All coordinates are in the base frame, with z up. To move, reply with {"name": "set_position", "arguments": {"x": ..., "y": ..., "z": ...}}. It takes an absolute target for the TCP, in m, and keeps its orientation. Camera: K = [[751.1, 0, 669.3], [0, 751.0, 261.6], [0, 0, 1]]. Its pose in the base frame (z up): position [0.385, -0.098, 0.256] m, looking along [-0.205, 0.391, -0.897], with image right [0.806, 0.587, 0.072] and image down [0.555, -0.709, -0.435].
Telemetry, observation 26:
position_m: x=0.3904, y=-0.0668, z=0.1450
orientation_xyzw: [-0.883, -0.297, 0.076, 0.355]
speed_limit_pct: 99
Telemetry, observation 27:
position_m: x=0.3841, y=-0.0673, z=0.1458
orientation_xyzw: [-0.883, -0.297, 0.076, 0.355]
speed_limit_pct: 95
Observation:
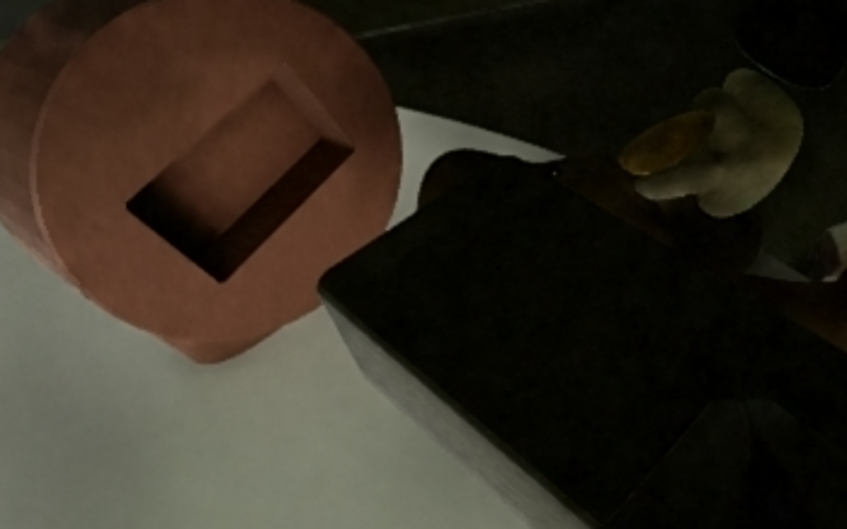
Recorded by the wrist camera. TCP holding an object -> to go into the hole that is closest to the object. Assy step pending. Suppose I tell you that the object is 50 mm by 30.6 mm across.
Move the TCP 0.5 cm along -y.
{"name": "set_position", "arguments": {"x": 0.3841, "y": -0.0723, "z": 0.1458}}
